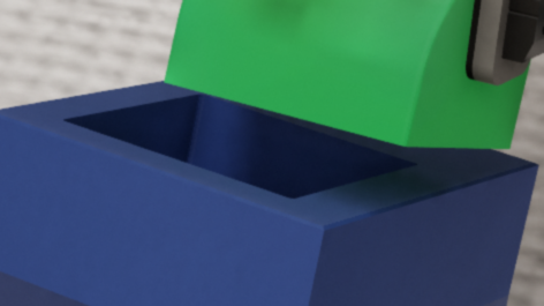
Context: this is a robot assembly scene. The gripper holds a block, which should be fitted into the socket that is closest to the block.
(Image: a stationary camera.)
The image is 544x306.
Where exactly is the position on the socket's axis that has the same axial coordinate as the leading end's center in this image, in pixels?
[255, 83]
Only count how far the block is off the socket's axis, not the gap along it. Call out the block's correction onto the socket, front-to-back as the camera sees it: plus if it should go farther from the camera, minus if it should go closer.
+16 mm
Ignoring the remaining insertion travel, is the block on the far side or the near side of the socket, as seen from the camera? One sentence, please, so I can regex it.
It is on the near side.
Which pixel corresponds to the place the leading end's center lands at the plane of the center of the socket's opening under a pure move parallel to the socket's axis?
[328, 176]
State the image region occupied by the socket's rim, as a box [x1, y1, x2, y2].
[61, 93, 418, 199]
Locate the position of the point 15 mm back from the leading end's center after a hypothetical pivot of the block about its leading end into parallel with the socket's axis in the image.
[353, 53]
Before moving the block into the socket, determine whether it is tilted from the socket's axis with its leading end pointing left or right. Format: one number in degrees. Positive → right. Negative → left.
-1
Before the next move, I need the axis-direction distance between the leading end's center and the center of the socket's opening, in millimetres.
15
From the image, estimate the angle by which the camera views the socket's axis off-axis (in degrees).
76
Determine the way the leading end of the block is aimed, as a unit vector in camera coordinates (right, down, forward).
[-0.21, 0.97, 0.13]
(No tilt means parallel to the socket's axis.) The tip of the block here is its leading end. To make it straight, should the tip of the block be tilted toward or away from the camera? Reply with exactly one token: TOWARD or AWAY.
AWAY
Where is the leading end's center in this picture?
[340, 116]
